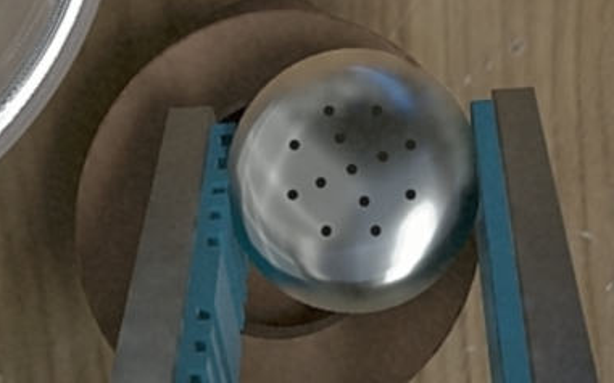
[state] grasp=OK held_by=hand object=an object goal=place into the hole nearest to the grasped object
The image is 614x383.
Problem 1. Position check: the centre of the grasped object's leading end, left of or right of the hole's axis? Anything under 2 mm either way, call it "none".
Right

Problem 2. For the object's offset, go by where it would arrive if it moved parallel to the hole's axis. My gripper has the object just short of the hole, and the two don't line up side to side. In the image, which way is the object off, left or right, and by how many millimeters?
Right, 11 mm

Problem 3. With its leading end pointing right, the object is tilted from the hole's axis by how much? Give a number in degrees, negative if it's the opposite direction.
+2

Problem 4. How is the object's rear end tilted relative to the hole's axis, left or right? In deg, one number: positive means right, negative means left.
-2

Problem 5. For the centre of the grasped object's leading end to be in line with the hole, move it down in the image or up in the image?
Down

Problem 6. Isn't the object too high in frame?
Yes

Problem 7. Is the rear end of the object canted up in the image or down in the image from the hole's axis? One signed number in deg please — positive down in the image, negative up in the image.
-8

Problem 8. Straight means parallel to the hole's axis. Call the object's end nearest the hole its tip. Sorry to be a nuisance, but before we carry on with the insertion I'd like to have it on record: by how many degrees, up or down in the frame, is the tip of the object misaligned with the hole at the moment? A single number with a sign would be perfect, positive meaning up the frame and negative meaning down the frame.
-8°
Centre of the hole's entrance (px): [280, 212]
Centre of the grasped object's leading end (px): [358, 187]
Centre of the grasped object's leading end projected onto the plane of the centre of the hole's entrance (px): [358, 186]
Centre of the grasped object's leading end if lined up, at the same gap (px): [276, 215]
